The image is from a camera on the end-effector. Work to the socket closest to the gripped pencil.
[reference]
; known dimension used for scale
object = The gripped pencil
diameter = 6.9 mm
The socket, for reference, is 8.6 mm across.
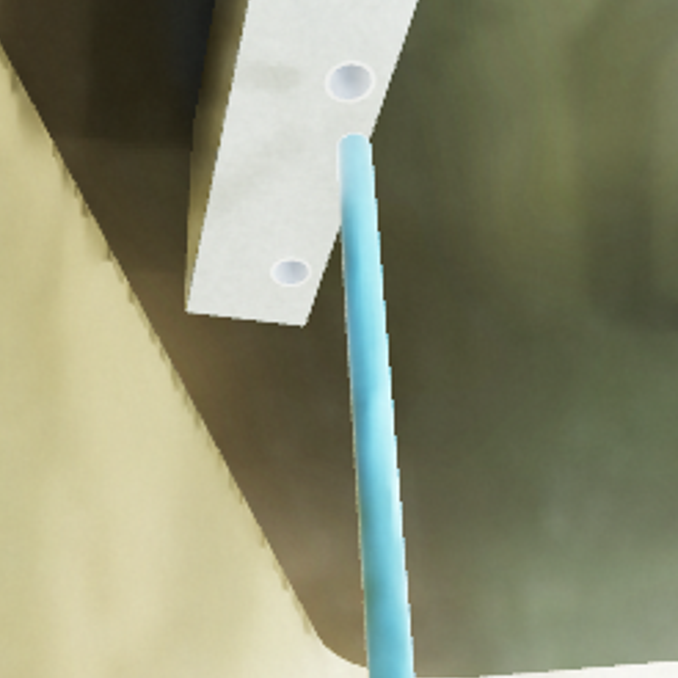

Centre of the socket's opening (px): (350,82)
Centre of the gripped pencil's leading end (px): (353,145)
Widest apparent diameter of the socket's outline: 43 px
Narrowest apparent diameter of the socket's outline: 35 px
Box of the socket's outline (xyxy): [329, 64, 371, 99]
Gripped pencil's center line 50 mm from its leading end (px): (366,330)
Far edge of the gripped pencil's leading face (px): (353,161)
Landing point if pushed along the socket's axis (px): (352,83)

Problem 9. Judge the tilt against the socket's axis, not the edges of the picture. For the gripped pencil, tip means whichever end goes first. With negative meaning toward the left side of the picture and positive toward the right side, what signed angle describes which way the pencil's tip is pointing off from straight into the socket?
-2°

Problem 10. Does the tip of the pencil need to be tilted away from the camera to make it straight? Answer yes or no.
no

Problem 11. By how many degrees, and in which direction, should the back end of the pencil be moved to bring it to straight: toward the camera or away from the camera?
7°, away from the camera
